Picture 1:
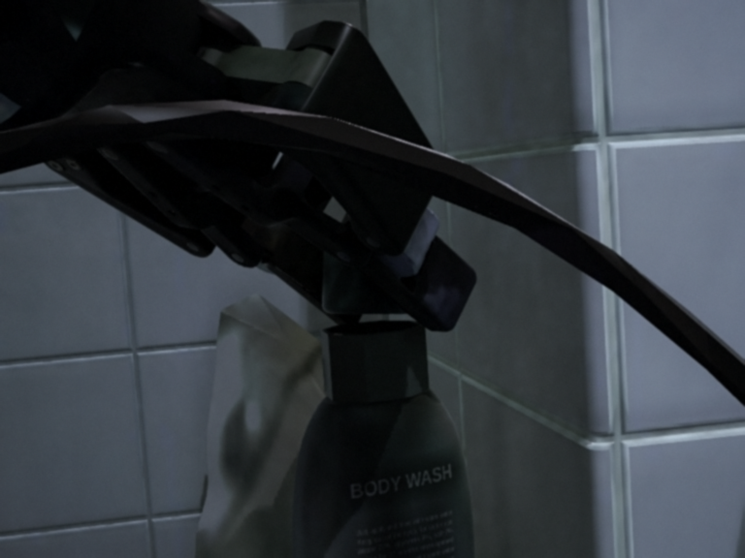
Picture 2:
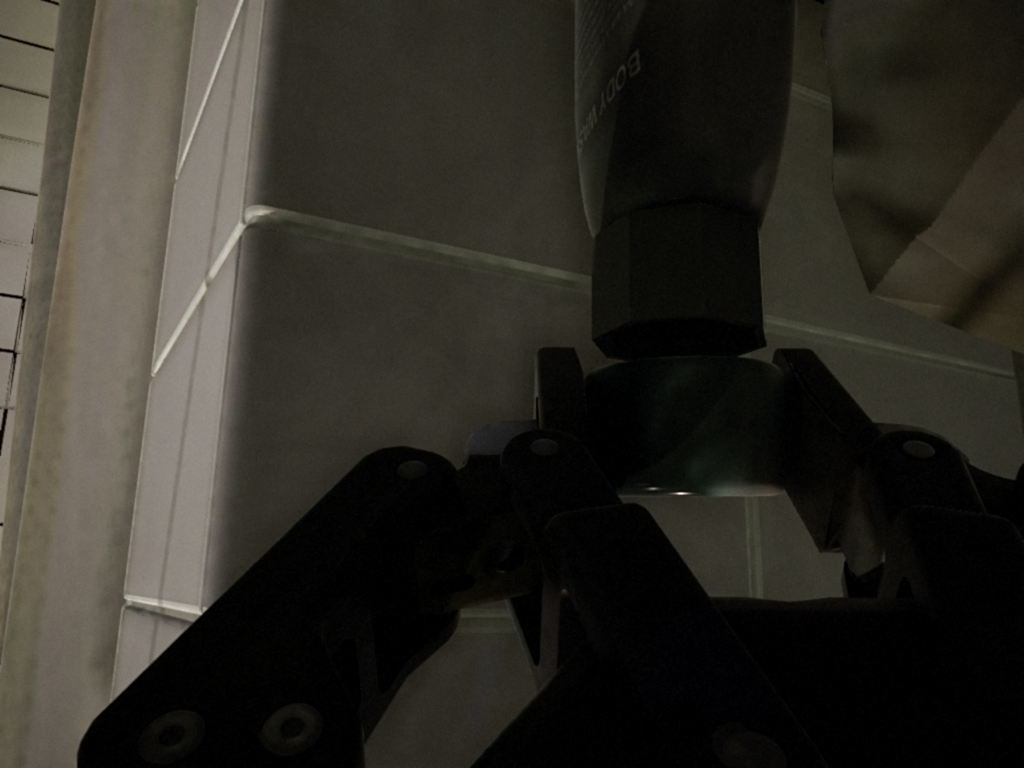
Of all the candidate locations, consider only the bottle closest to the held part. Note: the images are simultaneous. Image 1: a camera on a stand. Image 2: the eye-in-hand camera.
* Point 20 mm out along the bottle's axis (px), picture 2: (684, 454)
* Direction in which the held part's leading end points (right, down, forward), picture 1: [-0.02, 1.00, -0.01]
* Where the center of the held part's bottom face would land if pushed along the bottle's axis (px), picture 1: (383, 324)
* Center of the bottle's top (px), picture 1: (371, 327)
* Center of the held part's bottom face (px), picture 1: (382, 313)
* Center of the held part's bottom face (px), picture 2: (681, 368)
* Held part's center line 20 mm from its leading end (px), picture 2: (684, 478)
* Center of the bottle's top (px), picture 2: (680, 343)
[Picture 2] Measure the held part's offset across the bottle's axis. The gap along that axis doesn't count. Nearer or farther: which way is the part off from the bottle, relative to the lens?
Farther
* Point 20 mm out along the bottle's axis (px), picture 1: (367, 260)
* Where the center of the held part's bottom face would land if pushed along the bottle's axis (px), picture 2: (680, 352)
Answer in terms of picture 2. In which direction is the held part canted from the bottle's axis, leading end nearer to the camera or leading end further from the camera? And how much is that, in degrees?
Nearer, 7 deg
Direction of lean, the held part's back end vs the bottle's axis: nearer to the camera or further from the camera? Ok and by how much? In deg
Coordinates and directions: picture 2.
Further, 7 deg
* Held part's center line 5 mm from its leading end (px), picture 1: (382, 297)
